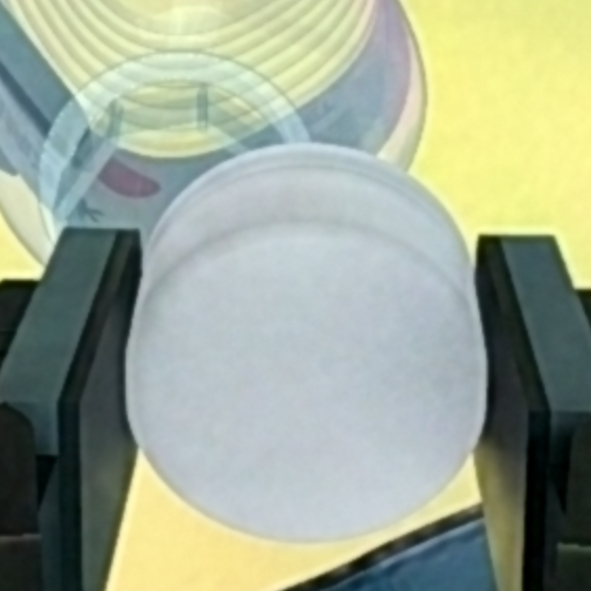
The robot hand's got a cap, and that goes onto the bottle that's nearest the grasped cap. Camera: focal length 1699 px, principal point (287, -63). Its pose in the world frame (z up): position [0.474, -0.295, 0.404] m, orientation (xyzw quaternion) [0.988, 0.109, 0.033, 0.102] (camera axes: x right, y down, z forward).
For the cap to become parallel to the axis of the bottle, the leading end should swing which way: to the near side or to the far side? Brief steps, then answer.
If it were straight, the cap would be seen about 24° from end-on
It's seen about 30° from end-on
Its tail end leans 30 - 24 = 6° to the far side, so its leading end points to the near side
Answer: Far side
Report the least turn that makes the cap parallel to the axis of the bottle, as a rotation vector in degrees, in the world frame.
[-7, 2, 0]
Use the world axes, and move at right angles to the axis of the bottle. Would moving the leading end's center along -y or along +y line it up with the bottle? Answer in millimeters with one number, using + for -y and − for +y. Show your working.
Move right ≈ -12.6 mm, along [0.97, 0.25, 0.00]
Move to the far side ≈ 0.4 mm, along [0.25, -0.97, 0.00]
y: -12.6 × 0.25 + 0.4 × -0.97 = -3.5 mm
Answer: 3.5
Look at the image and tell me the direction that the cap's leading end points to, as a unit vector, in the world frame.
[0.04, 0.11, -0.99]
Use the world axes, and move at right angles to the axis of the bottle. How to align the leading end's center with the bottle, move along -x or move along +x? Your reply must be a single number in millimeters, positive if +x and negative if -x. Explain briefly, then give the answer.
Move right ≈ -12.6 mm, along [0.97, 0.25, 0.00]
Move to the far side ≈ 0.4 mm, along [0.25, -0.97, 0.00]
x: -12.6 × 0.97 + 0.4 × 0.25 = -12.1 mm
Answer: -12.1
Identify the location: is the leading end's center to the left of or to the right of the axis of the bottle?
Right
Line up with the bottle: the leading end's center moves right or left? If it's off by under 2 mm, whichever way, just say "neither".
Left
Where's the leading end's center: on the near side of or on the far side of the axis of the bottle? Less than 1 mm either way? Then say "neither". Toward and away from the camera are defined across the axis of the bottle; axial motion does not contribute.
neither
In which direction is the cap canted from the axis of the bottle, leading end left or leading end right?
Right
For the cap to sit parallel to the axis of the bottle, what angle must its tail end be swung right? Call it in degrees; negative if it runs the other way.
4
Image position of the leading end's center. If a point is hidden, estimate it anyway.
(307, 295)
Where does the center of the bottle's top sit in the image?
(178, 240)
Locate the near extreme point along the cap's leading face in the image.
(302, 141)
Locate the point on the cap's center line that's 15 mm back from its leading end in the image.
(305, 383)
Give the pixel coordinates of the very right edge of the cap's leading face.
(476, 293)
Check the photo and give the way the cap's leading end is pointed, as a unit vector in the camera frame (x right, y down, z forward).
[0.02, -0.31, 0.95]
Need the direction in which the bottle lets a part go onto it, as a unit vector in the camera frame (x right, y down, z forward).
[-0.04, -0.21, 0.98]
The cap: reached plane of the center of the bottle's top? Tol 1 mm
No
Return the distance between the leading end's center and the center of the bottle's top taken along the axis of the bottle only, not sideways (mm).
16.2 mm
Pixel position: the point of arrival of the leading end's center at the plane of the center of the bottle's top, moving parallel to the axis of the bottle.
(299, 231)
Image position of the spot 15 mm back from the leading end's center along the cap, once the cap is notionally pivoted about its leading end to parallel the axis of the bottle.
(316, 367)
